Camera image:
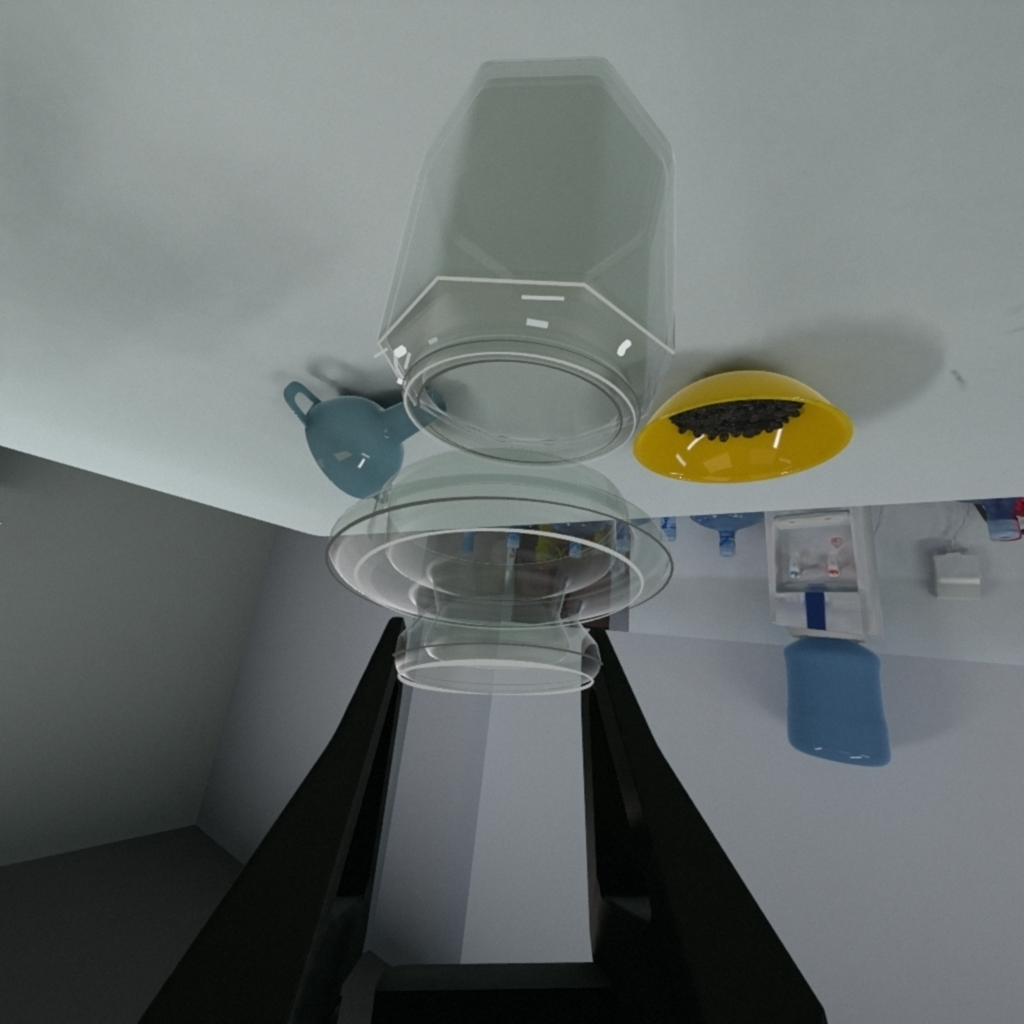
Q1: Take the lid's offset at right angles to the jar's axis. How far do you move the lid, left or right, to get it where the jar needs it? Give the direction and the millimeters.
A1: 1.9 mm right
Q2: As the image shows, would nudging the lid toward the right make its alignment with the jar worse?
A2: No
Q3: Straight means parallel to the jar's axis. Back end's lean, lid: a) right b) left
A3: a
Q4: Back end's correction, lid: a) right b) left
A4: b
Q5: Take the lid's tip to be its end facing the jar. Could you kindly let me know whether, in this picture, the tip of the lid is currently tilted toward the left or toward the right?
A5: The tip is tilted toward the left.
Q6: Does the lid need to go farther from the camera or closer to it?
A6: Farther from the camera, by 29.6 mm.
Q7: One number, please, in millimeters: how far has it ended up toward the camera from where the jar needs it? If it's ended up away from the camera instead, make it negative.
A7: +29.6 mm
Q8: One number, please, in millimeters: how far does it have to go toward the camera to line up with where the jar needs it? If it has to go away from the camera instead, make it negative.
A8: -29.6 mm
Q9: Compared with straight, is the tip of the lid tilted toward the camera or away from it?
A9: The tip is tilted 14° away from the camera.
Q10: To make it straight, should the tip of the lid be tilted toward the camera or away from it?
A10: The tip should be tilted 14° toward the camera.
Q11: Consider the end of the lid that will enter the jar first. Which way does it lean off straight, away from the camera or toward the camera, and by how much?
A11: Away from the camera, 14°
